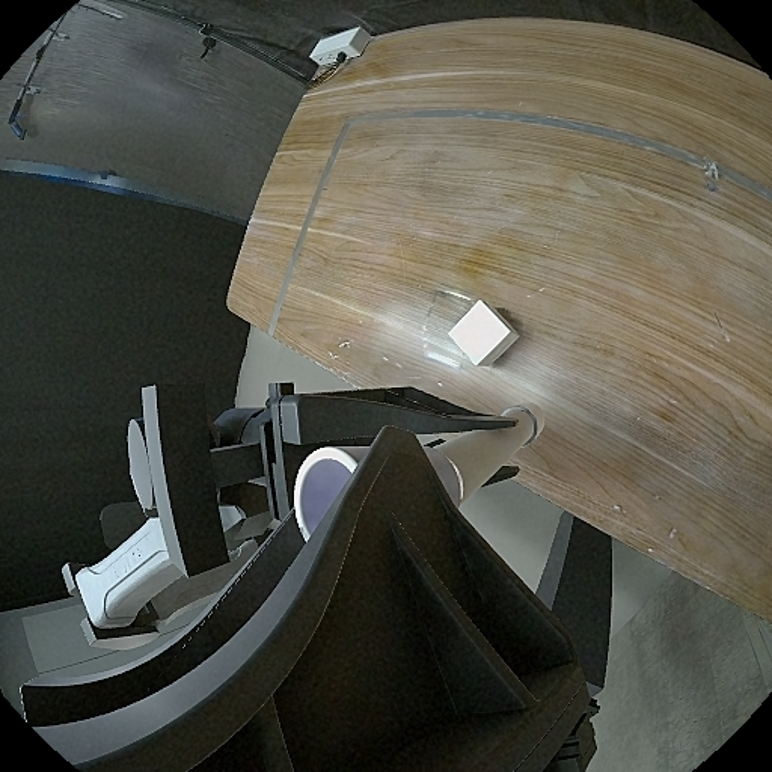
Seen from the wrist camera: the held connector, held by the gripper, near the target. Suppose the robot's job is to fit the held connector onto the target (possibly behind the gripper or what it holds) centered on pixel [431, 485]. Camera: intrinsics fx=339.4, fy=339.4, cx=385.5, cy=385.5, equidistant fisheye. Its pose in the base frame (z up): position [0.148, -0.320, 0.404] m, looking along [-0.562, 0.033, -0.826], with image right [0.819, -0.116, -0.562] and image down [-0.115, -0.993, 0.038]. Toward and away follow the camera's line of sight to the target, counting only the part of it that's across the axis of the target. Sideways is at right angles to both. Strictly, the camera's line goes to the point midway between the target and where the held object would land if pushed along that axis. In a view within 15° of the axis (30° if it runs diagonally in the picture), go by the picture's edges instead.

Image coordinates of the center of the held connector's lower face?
[421, 490]

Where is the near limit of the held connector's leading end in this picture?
[455, 468]

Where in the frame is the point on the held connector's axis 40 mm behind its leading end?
[338, 506]

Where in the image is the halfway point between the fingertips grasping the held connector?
[358, 460]

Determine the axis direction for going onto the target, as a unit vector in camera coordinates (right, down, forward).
[0.56, -0.04, 0.83]

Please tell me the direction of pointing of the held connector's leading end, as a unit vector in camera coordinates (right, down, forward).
[0.65, 0.12, 0.75]

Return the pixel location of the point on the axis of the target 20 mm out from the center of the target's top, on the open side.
[404, 501]

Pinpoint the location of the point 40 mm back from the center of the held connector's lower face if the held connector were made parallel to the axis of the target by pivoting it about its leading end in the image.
[350, 531]

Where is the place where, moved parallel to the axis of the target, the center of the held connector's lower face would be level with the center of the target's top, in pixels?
[431, 484]

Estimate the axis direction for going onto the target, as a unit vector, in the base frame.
[0.00, 0.00, -1.00]

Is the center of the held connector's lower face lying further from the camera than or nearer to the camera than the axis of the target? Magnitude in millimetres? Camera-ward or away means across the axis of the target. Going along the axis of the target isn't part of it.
nearer, 0.3 mm

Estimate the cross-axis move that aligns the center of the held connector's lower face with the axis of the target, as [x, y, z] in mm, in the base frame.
[-0.1, -0.4, 0.0]

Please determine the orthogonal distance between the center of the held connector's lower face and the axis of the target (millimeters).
0.4 mm
